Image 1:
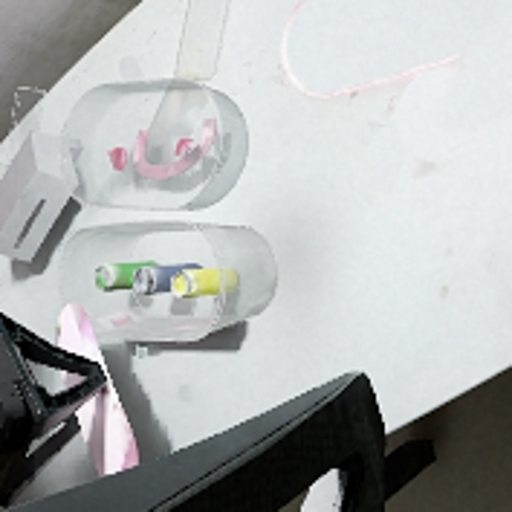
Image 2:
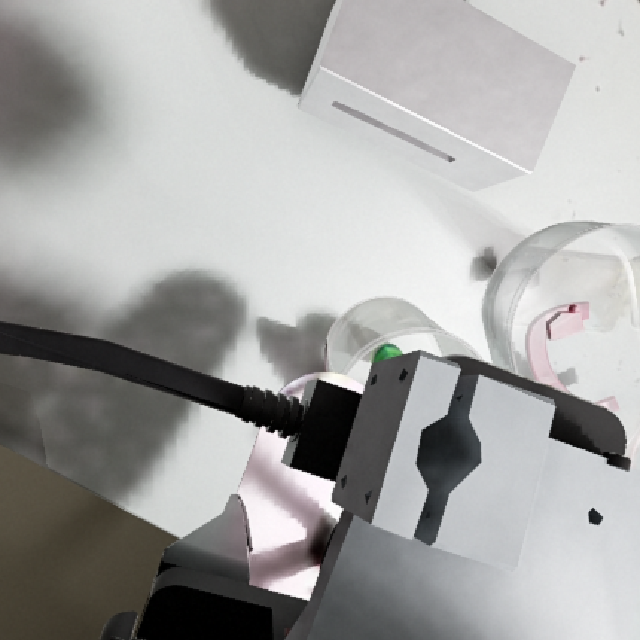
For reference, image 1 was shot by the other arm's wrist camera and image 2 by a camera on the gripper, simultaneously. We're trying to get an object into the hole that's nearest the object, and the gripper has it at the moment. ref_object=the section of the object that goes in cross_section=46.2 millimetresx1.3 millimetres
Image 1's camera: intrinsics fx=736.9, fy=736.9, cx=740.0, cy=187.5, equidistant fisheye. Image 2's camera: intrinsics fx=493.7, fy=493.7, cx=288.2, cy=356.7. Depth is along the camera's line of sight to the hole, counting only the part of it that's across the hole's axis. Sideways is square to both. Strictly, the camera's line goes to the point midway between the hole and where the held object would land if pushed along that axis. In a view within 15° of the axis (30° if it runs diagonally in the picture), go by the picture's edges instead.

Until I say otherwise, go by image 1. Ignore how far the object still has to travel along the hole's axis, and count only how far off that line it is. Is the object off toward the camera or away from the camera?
toward the camera

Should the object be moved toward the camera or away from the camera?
away from the camera

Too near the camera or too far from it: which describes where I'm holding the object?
Too near the camera.

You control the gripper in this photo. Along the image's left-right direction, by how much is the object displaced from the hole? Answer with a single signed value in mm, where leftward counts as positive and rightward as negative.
-7.2 mm

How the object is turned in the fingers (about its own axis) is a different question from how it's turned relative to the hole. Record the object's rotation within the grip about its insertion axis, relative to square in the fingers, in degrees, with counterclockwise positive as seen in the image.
-2°
